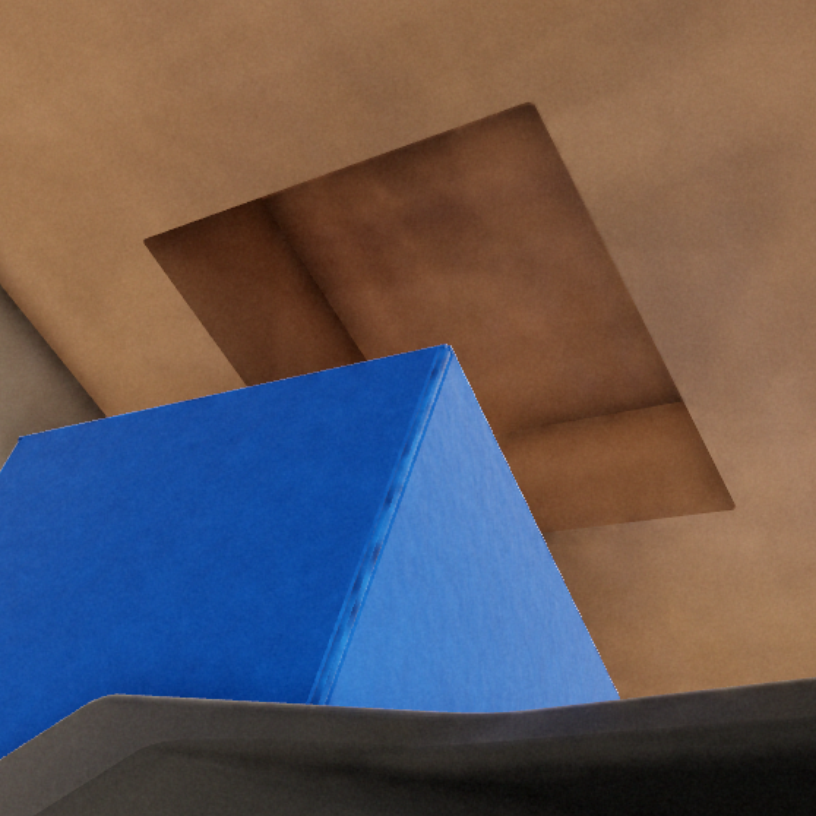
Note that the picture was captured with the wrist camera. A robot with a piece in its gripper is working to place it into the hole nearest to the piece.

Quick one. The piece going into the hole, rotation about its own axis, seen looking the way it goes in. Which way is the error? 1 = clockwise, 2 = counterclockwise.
1
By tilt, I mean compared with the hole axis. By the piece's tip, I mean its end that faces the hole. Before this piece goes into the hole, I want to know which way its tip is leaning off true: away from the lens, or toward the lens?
Away from the lens
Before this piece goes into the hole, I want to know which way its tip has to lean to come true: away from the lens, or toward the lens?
Toward the lens
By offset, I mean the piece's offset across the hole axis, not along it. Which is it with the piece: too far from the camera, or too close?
Too far from the camera, 7 mm.
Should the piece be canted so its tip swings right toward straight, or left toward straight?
Right
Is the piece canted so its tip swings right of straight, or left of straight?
Left
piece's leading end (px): (325, 573)
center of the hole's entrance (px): (433, 372)
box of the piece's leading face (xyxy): [17, 340, 625, 730]
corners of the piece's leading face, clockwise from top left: (17, 435), (450, 340), (625, 706), (241, 730)
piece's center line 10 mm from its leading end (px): (294, 653)
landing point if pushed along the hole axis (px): (411, 414)
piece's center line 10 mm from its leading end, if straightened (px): (282, 653)
